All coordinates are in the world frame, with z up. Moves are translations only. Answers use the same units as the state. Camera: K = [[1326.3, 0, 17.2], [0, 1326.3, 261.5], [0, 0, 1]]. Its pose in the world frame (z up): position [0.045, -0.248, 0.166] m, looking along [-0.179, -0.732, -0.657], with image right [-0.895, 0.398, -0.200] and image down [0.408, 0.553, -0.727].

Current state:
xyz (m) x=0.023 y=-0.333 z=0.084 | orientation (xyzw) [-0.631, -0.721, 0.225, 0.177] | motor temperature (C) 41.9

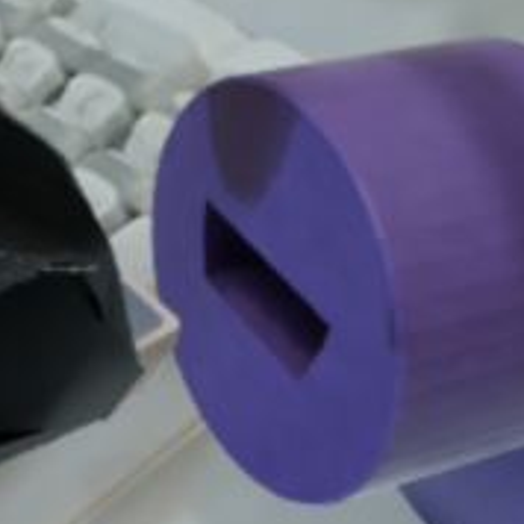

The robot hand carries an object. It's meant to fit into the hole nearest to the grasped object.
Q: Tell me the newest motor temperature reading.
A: 41.9 C
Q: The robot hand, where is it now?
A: x=0.023 y=-0.333 z=0.084
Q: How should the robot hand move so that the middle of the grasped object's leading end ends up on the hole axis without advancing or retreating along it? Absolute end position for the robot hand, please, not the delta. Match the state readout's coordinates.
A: x=0.026 y=-0.340 z=0.073
